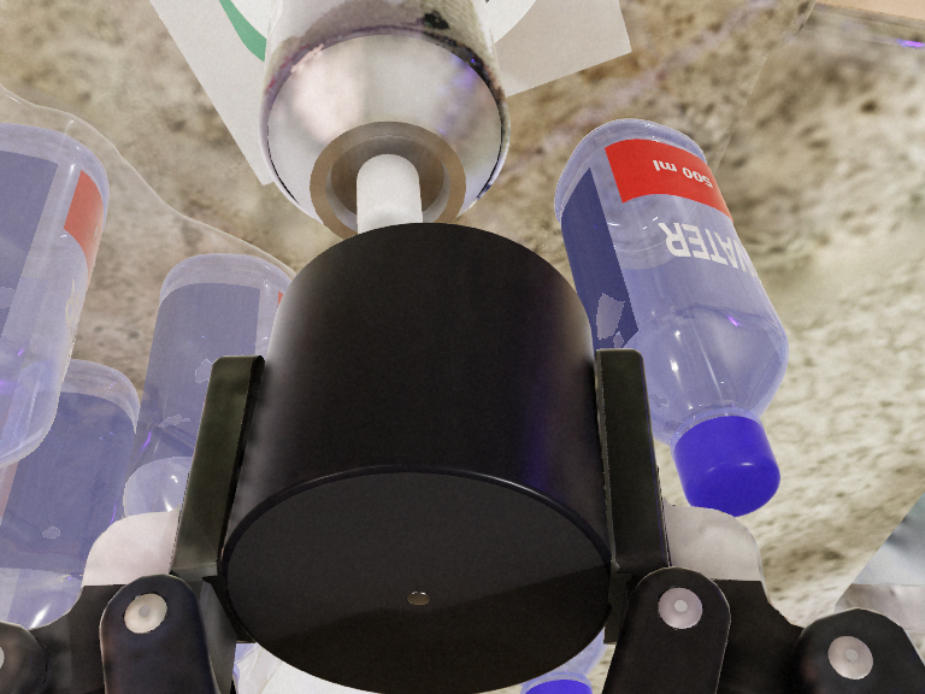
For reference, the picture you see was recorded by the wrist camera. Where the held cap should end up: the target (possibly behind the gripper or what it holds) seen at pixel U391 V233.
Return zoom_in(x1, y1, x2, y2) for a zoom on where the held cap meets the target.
zoom_in(180, 70, 670, 560)
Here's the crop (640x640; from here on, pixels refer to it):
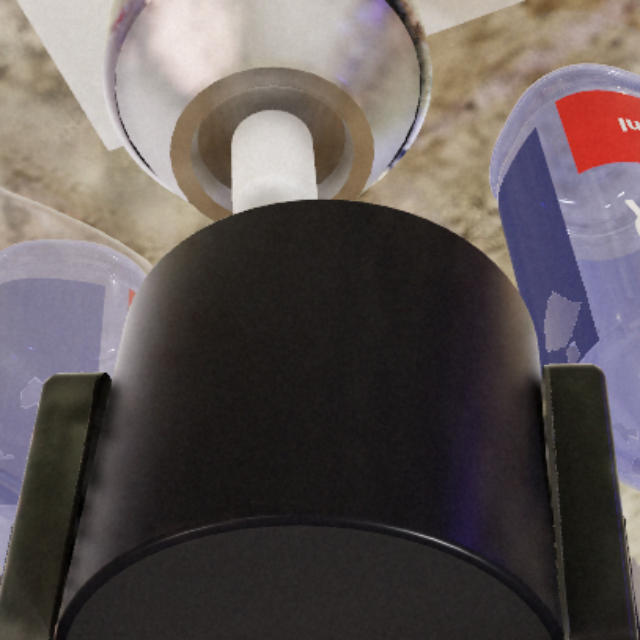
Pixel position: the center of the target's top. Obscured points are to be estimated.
(276, 214)
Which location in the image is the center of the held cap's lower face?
(330, 366)
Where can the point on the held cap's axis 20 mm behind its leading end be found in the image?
(323, 486)
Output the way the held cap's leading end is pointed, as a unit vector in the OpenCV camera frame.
[0.02, -0.67, 0.74]
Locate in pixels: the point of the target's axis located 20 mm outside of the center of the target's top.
(282, 309)
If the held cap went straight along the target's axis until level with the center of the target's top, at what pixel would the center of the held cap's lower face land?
(316, 214)
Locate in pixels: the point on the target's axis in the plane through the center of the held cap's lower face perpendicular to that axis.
(285, 367)
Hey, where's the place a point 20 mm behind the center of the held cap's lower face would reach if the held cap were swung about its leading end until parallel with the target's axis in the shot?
(341, 488)
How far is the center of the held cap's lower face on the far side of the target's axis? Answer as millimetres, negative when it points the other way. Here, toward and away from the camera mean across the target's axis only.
0.5
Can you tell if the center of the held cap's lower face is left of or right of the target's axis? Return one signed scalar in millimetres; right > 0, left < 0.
5.5
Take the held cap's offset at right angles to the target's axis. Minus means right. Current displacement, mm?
-5.5 mm
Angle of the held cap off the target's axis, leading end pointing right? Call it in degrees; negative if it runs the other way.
6
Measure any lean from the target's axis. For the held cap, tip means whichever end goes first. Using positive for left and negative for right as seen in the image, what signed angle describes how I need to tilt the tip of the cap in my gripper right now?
6°
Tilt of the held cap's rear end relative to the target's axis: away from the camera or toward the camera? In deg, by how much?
2° toward
